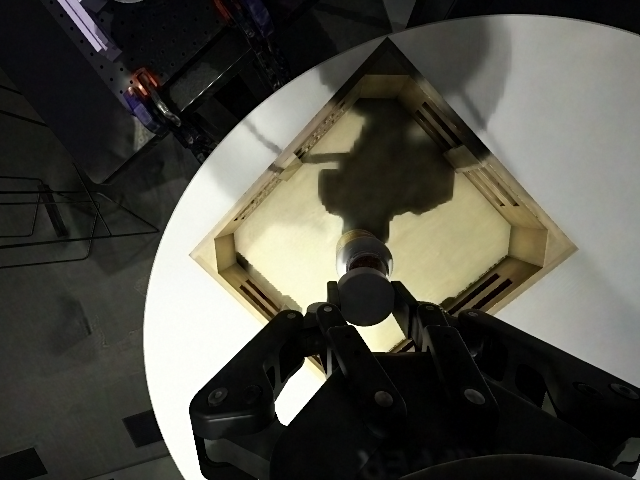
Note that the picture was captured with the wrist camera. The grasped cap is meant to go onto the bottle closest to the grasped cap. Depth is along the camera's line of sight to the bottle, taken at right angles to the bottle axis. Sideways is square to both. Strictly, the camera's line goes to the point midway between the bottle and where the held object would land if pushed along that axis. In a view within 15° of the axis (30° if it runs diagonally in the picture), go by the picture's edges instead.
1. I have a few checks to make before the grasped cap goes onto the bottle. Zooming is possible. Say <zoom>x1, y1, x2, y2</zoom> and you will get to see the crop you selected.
<zoom>310, 240, 420, 350</zoom>
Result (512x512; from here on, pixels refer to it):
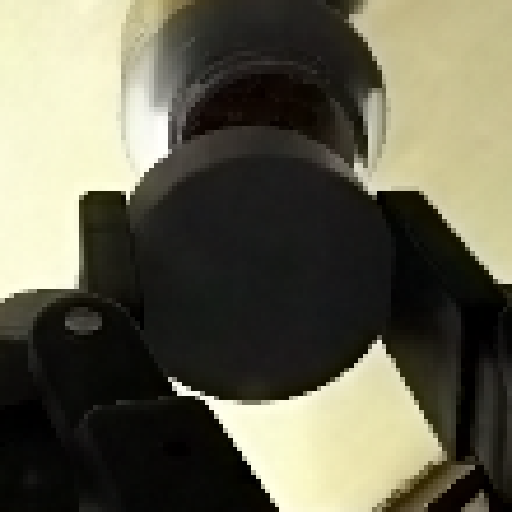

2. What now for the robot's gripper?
Tilt the grasped cap's rear end 6.6° closer to the camera, pivoting on its leading end. Move the grasped cap 9 mm right. Then push it straight on.

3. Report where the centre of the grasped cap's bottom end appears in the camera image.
(246, 248)

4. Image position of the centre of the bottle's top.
(270, 154)

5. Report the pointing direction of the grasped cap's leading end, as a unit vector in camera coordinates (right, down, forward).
[0.00, -0.25, 0.97]

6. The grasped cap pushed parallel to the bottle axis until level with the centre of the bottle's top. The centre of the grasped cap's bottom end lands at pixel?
(222, 170)

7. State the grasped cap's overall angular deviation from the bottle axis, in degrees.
6.7°
